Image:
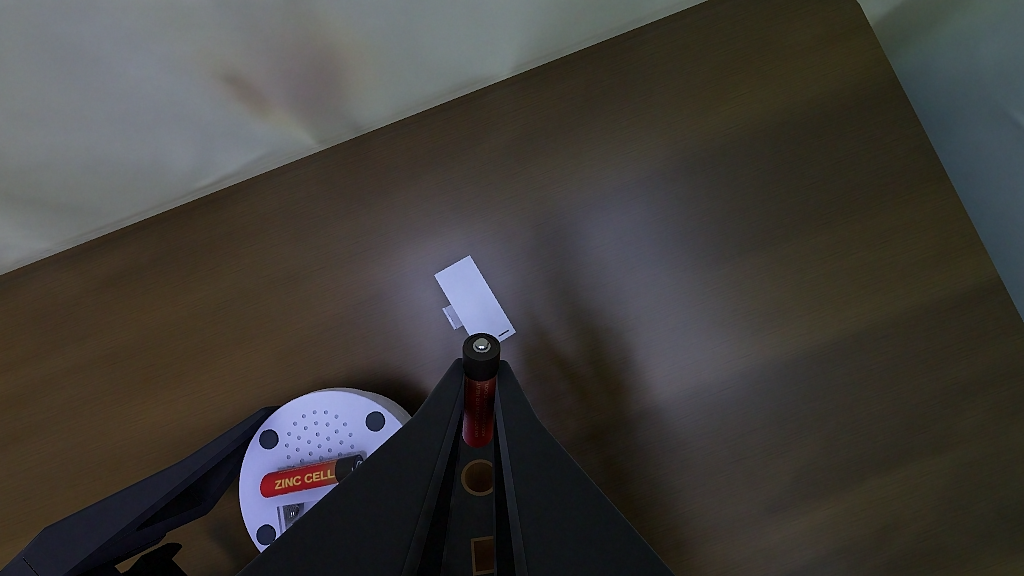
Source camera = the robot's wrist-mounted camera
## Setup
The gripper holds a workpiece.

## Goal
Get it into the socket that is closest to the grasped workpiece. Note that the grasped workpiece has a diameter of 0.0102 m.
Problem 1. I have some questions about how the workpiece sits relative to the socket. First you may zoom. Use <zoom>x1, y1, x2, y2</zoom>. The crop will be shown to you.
<zoom>350, 306, 620, 576</zoom>
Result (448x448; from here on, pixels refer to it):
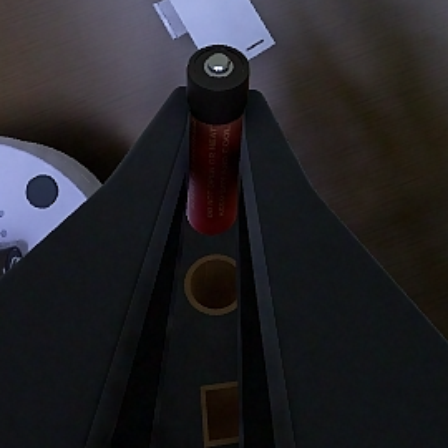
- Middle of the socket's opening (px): [216, 283]
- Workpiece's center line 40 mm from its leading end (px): [218, 79]
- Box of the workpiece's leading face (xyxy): [186, 190, 236, 236]
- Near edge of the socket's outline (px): [214, 309]
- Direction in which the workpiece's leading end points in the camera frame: [-0.08, 0.79, 0.61]
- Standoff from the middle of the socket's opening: 28.3 mm
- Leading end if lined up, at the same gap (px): [222, 200]
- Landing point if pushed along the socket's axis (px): [206, 295]
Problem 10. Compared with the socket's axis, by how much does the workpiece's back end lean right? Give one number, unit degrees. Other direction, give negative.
-1
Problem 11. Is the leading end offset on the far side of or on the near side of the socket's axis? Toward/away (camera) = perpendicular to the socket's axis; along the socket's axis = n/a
Near side
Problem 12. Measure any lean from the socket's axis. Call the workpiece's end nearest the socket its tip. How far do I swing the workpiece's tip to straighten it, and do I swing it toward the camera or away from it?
8°, toward the camera
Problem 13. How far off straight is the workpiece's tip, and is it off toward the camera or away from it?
8°, away from the camera
